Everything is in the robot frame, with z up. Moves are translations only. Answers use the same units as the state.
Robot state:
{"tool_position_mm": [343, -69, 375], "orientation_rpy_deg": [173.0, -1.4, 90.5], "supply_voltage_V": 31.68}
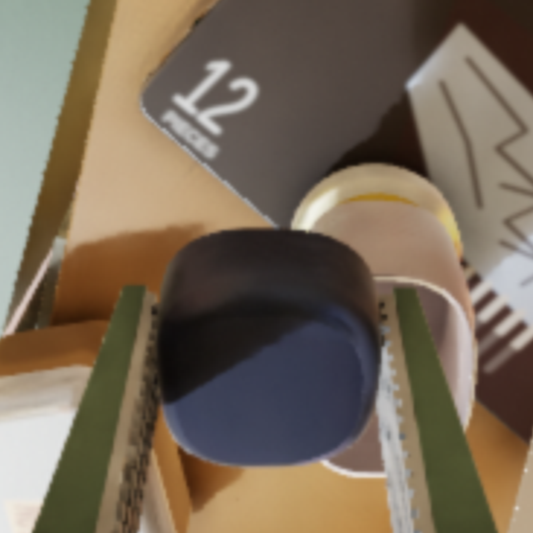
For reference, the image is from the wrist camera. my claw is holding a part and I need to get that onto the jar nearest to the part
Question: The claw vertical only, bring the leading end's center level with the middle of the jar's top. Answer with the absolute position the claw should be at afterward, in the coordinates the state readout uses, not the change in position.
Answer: [343, -69, 357]
